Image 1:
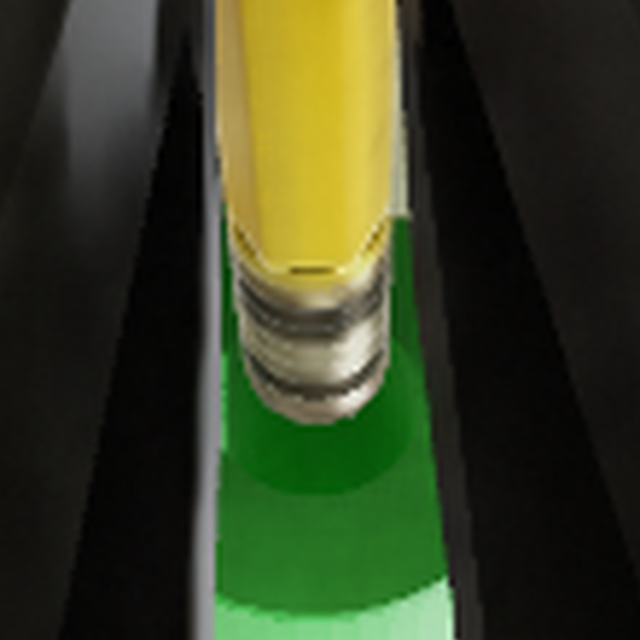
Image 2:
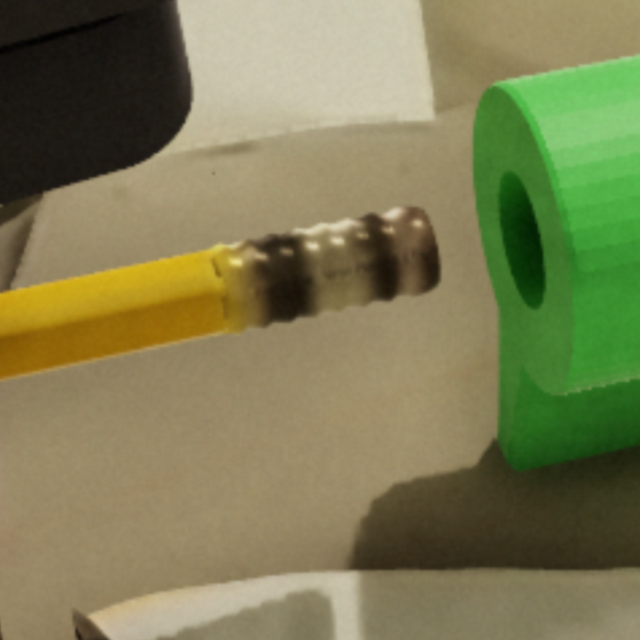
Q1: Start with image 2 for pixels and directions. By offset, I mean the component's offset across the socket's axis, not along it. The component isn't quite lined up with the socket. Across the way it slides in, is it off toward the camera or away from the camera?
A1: toward

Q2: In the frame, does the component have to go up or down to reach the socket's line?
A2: It has to go down in the frame.

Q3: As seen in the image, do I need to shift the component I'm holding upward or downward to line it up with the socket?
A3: downward

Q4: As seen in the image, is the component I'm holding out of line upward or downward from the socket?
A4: upward
